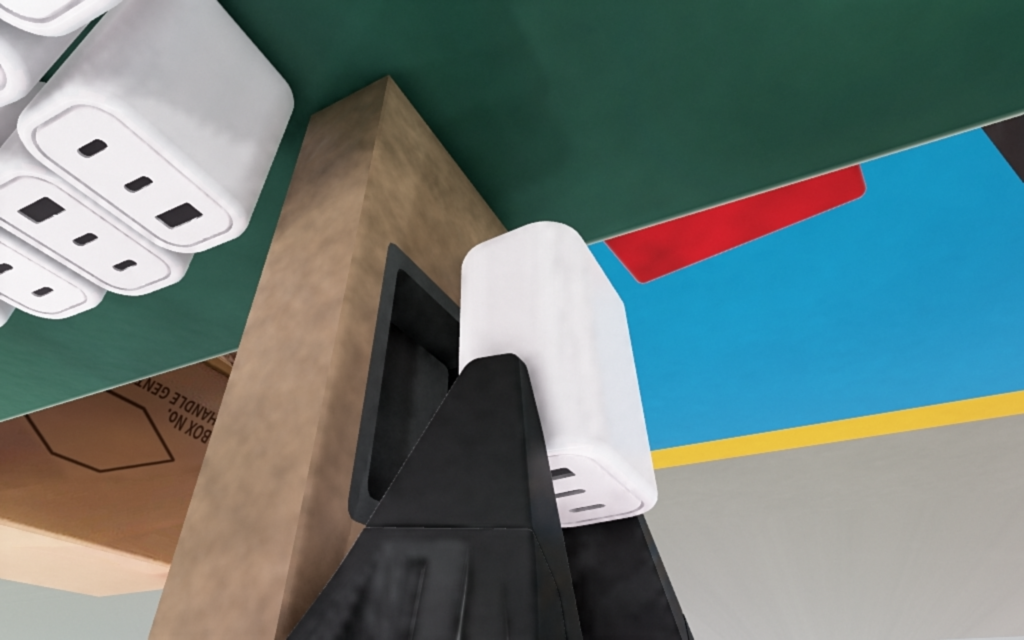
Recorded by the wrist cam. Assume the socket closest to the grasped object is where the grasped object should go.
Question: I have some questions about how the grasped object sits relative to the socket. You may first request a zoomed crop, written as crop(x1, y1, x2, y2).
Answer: crop(200, 40, 800, 640)
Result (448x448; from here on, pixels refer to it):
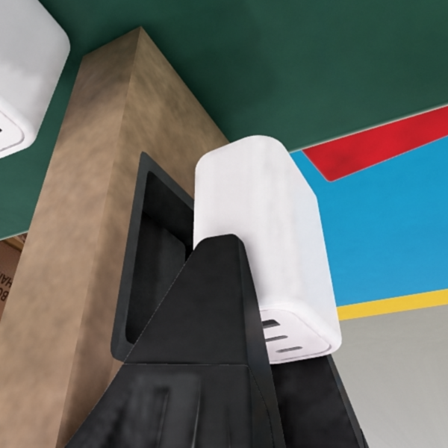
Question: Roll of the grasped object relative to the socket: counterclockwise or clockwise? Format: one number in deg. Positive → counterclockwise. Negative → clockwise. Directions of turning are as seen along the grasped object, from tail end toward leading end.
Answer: 0
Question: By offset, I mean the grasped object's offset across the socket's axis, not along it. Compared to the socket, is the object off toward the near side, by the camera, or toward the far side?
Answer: Toward the near side, 2.3 mm.
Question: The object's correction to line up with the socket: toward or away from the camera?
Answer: Away
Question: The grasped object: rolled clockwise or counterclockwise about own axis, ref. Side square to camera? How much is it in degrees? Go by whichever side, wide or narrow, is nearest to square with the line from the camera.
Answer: clockwise, 31°
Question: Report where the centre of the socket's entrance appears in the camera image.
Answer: [183, 275]
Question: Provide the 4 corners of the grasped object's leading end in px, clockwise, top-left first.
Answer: [191, 168], [243, 222], [251, 365], [186, 330]
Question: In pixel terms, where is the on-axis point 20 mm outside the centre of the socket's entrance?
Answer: [238, 262]
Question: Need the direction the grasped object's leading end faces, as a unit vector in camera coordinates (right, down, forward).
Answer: [-0.88, 0.30, 0.37]
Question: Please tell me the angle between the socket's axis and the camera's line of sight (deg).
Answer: 59°
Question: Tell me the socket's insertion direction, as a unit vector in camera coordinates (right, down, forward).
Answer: [-0.89, 0.26, 0.38]
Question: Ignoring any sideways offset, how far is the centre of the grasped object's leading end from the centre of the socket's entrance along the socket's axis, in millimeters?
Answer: 15.2 mm
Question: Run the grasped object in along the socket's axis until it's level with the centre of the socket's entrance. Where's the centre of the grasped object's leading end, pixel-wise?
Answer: [179, 275]
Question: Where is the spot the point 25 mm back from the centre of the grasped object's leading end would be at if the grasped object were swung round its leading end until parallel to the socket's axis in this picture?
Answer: [298, 246]
